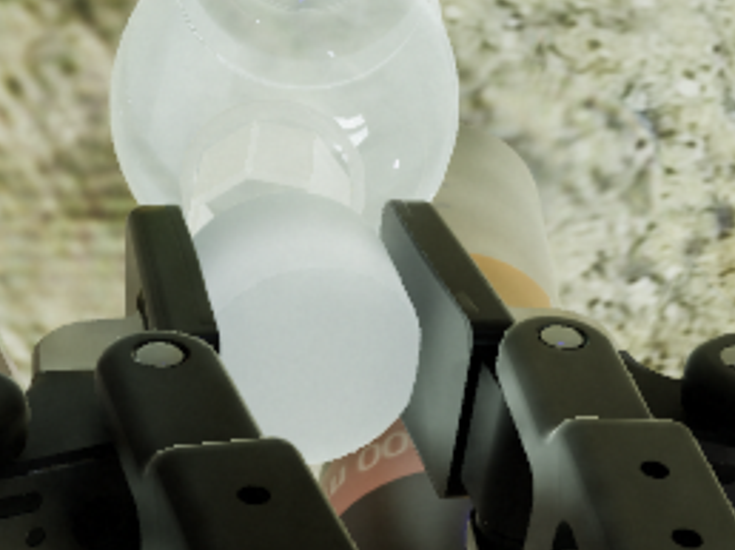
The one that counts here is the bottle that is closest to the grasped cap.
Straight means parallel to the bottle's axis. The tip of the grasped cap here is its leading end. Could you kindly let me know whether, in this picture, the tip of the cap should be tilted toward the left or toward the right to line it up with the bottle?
The tip should be tilted toward the right.
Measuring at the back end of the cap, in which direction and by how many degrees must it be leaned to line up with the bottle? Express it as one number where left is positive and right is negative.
+13.8°
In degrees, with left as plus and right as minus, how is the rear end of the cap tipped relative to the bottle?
-13.8°
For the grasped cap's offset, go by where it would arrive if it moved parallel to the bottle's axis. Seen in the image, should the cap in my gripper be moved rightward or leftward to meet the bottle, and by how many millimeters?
Leftward, 2.9 mm
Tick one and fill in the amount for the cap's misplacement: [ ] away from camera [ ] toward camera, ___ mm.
Toward camera, 2.8 mm
